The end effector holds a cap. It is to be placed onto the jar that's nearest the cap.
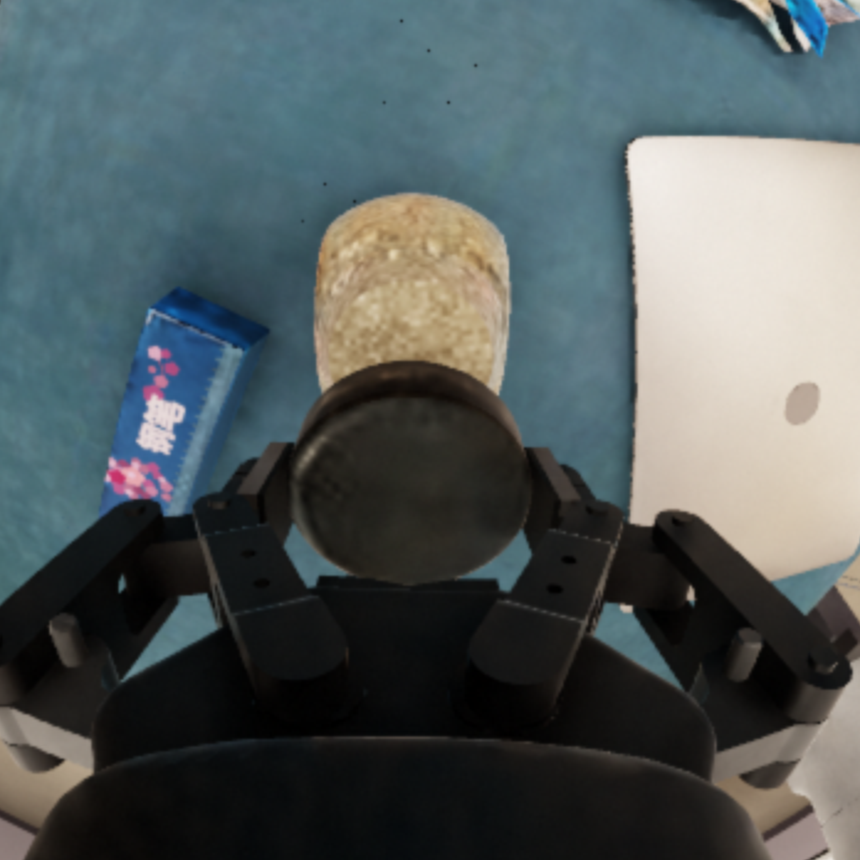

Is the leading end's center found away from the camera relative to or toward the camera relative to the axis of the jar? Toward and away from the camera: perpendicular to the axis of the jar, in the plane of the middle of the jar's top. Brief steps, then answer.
Leading end at [409, 463], jar at [410, 361]
Gap along the axis ≈ 32.1 mm
Pushed straight on, it lands at [410, 412]
Its miss has a component of 50.8 px away from the camera
Scale that way ≈ 2.73 px/mm
Offset = 50.8 / 2.73 = 18.6 mm
Answer: away
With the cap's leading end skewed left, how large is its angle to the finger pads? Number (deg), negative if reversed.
0
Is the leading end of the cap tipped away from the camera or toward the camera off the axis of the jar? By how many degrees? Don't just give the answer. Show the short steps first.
Leading end at [409, 463]
10 mm back along its center line: [408, 484]
If it were straight, that would be at [408, 482]
The difference has a component of 1.5 px away from the camera
At about 2.99 px/mm, that's 1.5 / 2.99 = 0.5 mm
Its tail end leans asin(0.5 / 10) = 3° that way, so its leading end points toward the camera
Answer: 3° toward
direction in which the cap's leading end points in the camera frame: [0.04, -0.50, 0.86]
